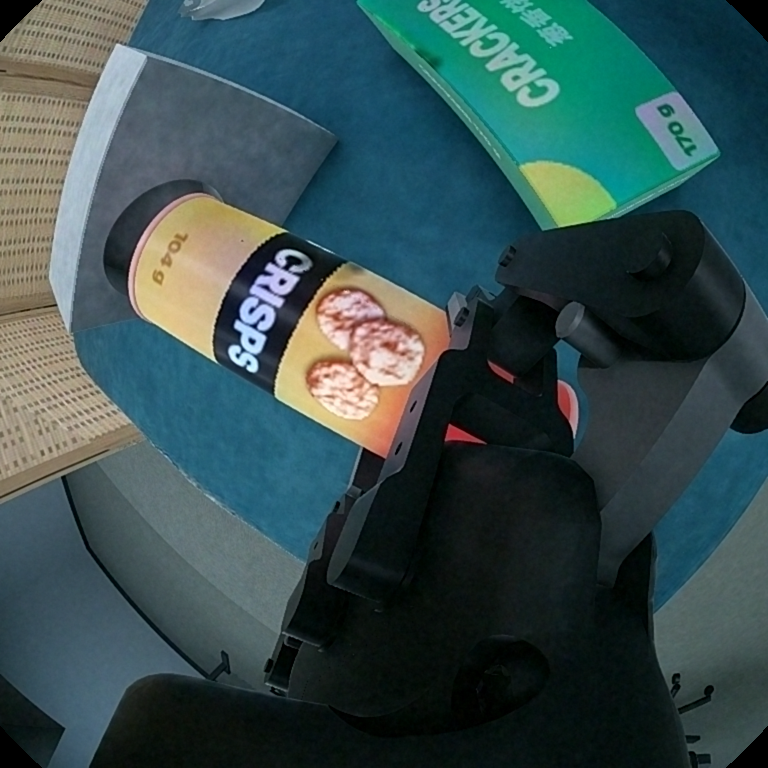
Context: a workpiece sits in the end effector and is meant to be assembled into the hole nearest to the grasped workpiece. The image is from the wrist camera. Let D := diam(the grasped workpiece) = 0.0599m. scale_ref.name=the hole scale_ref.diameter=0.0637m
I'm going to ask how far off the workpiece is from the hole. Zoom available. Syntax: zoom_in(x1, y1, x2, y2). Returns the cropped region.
zoom_in(30, 0, 500, 470)
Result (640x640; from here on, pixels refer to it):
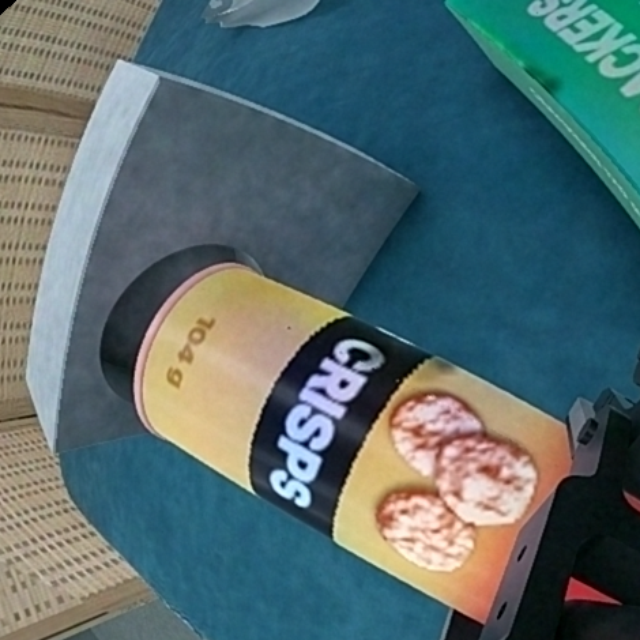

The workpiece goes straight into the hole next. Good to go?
No. Swing the workpiece's back end 18.4° to the left and 4.1° nearer to the camera, pivoting on its leading end. Then slide it straight in.
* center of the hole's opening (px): x=187, y=330
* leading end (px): x=204, y=352
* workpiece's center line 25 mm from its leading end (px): x=261, y=382
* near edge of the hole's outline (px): x=143, y=270
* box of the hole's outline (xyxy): [100, 244, 266, 406]
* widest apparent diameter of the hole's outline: 192 px
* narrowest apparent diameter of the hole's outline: 130 px
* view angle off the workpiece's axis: 52.9°
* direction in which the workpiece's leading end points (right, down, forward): [-0.88, -0.48, -0.03]
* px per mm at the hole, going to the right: 3.0
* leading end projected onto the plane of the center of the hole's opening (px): x=187, y=330
